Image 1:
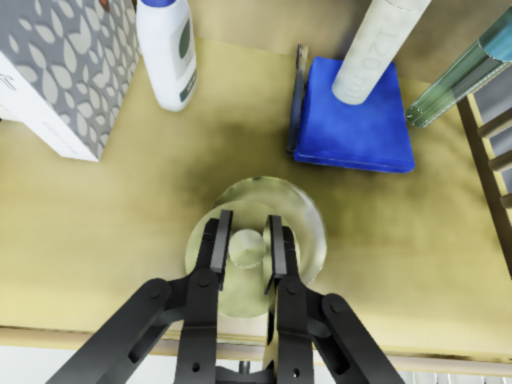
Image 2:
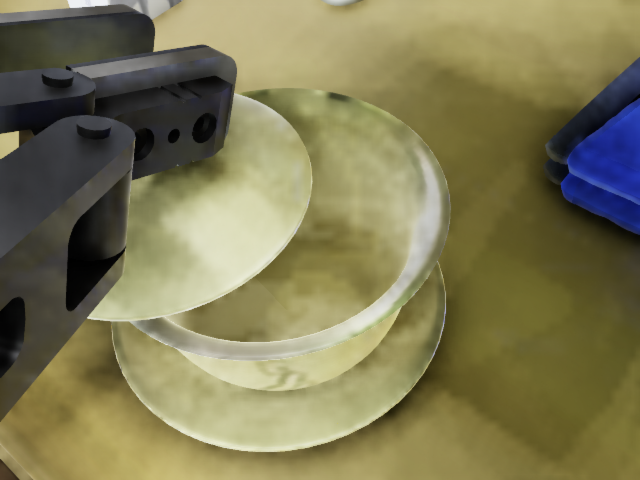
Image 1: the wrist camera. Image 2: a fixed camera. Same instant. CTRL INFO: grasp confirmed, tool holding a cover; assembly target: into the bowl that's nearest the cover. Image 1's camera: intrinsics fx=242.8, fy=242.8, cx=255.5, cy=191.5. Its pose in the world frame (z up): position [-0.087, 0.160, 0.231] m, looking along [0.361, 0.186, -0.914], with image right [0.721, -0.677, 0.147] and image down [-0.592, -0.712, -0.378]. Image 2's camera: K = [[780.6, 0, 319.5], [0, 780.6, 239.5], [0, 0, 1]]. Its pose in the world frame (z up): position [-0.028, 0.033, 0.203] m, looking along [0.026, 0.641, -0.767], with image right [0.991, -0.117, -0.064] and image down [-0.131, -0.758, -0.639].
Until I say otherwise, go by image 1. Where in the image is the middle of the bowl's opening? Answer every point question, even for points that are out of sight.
(267, 232)
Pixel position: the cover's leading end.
(244, 254)
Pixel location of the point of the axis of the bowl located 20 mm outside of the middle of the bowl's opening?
(273, 225)
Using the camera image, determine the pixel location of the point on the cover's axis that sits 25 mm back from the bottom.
(246, 248)
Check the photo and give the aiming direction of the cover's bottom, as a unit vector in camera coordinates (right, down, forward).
[-0.11, 0.37, 0.92]
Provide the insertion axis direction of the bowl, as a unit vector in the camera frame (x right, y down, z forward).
[-0.15, 0.38, 0.91]
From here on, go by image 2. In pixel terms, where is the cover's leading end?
(157, 192)
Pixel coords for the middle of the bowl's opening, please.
(265, 202)
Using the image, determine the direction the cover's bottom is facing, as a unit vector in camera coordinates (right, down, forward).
[0.10, 0.65, 0.75]
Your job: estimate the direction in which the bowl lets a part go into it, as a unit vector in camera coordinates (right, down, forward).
[0.06, 0.64, 0.77]
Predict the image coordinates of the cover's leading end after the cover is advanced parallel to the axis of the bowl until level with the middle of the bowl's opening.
(165, 217)
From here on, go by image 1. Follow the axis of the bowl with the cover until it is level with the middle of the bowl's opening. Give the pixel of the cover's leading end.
(242, 256)
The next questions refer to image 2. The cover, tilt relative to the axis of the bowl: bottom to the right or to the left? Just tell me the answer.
right
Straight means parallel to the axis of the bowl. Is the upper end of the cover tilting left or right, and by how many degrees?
Left, 2 degrees
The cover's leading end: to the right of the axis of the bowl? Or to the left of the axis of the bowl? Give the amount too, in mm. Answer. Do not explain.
left, 25 mm
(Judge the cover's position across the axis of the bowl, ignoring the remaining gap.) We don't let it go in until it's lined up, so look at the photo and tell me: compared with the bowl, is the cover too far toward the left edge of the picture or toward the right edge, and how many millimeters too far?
Toward the left edge, 25 mm
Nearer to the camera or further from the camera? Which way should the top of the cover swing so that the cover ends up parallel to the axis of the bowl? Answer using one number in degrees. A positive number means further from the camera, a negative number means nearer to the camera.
-1
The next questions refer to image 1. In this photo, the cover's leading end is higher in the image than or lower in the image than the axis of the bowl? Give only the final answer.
lower
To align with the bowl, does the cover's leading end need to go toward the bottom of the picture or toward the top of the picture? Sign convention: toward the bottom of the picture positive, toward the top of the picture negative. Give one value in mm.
-18
